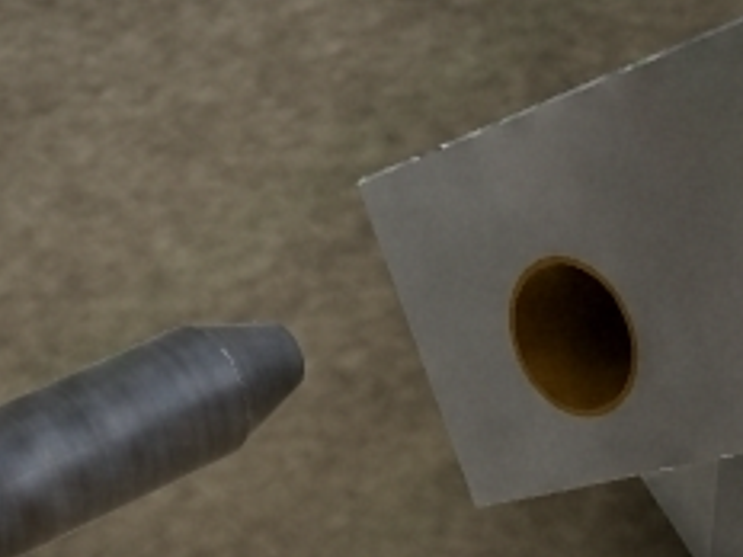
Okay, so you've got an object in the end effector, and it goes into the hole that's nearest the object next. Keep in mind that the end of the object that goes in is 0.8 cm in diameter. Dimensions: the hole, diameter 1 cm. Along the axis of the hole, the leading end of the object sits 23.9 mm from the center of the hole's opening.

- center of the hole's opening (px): [571, 337]
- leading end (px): [284, 353]
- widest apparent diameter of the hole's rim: 152 px
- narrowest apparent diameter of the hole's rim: 109 px
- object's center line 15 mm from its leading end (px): [83, 447]
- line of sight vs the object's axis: 55.1 degrees
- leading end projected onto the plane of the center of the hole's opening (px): [556, 243]
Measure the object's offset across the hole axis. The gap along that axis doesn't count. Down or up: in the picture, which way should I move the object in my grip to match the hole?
down
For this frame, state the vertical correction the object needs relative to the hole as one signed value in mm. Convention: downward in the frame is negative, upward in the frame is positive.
-6.1 mm
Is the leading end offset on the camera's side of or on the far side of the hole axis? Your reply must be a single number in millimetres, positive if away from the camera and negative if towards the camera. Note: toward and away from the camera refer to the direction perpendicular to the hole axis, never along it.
-2.0
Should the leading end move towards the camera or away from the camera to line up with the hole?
away
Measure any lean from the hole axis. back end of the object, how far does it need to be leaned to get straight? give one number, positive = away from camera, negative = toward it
-2.6°
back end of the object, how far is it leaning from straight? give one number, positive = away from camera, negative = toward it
+2.6°
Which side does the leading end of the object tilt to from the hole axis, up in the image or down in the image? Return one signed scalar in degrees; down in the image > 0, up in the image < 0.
-2.2
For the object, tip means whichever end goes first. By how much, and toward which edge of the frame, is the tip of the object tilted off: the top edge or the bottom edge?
2.2° toward the top edge
